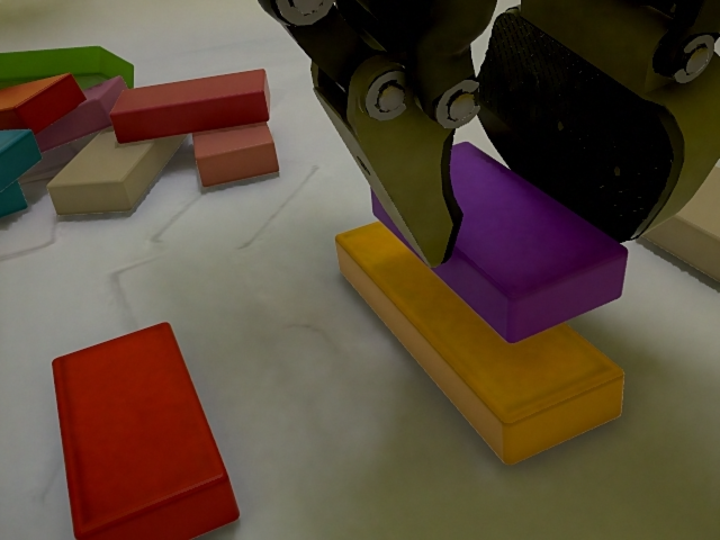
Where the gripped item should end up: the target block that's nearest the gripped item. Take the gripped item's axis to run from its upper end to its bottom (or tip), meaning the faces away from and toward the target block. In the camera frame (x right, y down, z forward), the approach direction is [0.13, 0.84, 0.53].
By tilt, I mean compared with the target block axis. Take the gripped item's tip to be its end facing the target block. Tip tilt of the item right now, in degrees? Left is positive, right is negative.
+3°

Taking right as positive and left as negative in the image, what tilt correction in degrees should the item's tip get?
3°

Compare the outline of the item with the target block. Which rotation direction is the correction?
Clockwise

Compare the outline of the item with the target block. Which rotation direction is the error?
Counterclockwise

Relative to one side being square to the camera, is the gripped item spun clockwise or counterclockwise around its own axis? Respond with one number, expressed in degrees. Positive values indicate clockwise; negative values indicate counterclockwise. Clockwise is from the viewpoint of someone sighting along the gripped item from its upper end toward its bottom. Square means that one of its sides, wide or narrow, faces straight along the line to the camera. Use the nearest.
-35

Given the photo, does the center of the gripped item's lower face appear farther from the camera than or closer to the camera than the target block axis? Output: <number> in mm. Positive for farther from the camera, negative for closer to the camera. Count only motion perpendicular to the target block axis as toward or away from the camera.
-1.7

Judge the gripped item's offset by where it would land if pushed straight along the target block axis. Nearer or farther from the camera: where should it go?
farther

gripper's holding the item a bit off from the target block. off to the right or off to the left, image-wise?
to the right

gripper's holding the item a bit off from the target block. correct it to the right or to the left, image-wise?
to the left

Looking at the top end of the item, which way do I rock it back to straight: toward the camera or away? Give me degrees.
Away from the camera, 4°

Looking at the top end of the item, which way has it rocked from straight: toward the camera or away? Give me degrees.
Toward the camera, 4°

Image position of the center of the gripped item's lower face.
[485, 252]

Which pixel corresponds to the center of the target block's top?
[455, 291]

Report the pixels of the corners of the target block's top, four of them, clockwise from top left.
[331, 234], [423, 204], [630, 370], [505, 425]

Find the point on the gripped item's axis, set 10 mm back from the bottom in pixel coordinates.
[486, 216]

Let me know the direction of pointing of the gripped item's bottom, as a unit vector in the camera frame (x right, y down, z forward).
[0.08, 0.80, 0.59]

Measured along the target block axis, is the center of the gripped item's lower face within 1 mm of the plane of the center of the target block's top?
No

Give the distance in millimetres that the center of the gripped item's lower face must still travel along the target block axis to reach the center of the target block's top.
11.5 mm

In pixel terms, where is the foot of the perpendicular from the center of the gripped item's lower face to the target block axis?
[452, 250]

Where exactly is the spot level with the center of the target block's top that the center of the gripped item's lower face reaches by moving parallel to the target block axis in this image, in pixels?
[487, 293]
